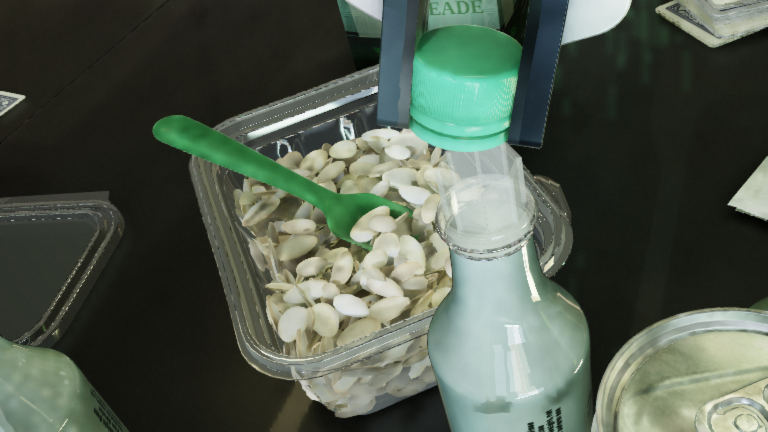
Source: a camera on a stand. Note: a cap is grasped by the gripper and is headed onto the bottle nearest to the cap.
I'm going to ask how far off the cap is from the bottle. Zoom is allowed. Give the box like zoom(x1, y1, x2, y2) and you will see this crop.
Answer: zoom(350, 10, 620, 280)
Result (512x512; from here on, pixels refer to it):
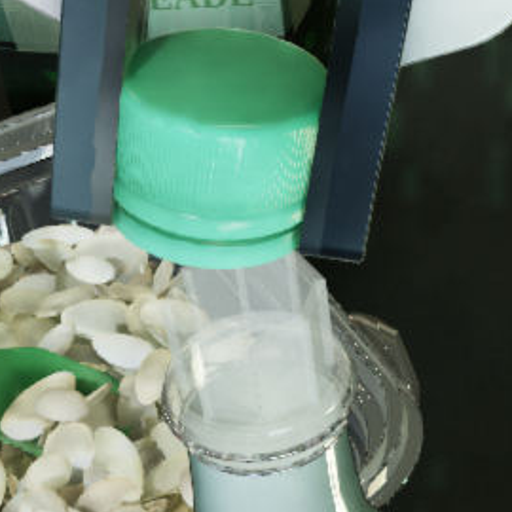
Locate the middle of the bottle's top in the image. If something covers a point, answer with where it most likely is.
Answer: [242, 293]
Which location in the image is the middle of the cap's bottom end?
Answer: [210, 209]
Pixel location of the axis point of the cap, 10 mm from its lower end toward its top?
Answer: [218, 137]
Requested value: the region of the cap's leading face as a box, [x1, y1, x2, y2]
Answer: [107, 155, 313, 269]
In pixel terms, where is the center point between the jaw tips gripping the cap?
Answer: [211, 211]
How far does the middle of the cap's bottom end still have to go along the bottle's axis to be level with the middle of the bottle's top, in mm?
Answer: 14.1 mm
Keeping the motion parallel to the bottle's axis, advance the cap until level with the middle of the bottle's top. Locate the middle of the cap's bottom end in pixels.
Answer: [226, 298]
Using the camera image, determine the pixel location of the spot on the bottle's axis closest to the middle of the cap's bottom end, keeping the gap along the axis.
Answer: [227, 204]
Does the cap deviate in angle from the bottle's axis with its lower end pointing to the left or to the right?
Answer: left
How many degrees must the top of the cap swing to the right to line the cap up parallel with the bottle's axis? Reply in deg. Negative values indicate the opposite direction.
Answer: -14
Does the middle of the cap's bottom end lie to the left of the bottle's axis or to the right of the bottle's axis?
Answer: left
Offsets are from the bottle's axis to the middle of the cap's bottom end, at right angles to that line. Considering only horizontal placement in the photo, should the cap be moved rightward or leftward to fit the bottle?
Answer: It should be moved rightward.
